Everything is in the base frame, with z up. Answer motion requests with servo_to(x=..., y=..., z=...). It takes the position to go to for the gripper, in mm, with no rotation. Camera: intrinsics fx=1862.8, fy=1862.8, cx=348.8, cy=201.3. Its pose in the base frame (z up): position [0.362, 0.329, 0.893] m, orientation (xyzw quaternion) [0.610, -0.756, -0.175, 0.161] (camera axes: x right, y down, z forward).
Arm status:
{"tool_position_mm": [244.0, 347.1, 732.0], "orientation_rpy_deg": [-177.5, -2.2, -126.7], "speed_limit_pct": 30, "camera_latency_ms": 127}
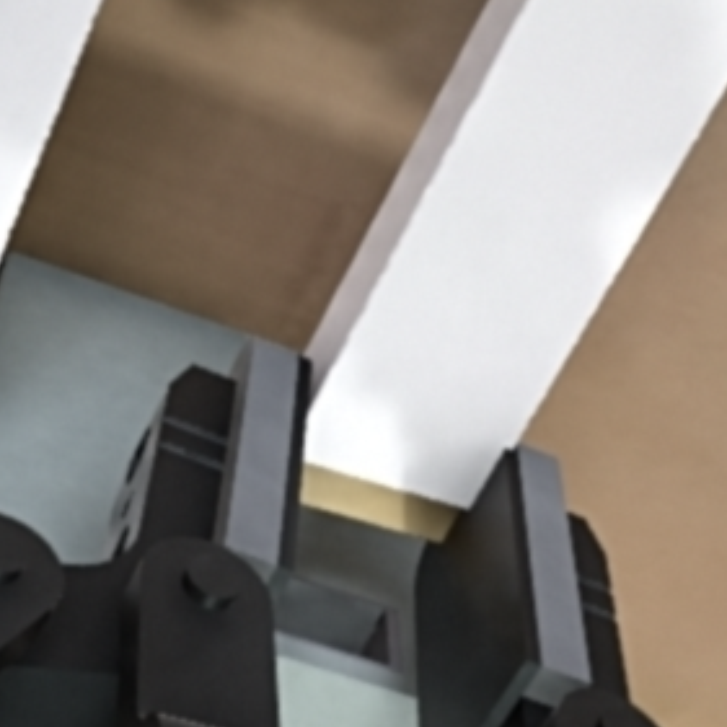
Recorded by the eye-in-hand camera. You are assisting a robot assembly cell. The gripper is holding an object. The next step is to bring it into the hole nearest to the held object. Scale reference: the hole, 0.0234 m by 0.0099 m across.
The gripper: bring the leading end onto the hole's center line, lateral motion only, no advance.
servo_to(x=243.9, y=346.9, z=730.4)
